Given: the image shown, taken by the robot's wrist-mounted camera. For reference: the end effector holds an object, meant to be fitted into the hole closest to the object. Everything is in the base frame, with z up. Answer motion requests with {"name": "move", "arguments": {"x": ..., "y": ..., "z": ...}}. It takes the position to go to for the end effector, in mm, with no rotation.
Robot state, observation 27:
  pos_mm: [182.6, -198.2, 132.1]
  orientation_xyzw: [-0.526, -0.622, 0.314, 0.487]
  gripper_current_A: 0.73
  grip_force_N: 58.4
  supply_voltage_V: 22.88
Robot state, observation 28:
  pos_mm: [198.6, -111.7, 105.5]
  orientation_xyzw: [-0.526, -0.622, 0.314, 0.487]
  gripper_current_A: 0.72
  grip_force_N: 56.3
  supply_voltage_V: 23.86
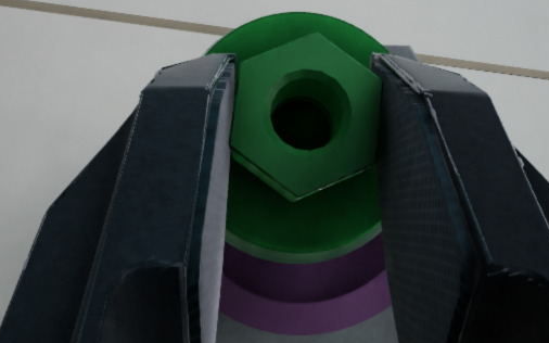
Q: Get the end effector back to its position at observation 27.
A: {"name": "move", "arguments": {"x": 182.6, "y": -198.2, "z": 132.1}}
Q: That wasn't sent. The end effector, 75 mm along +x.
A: {"name": "move", "arguments": {"x": 273.6, "y": -111.7, "z": 105.5}}
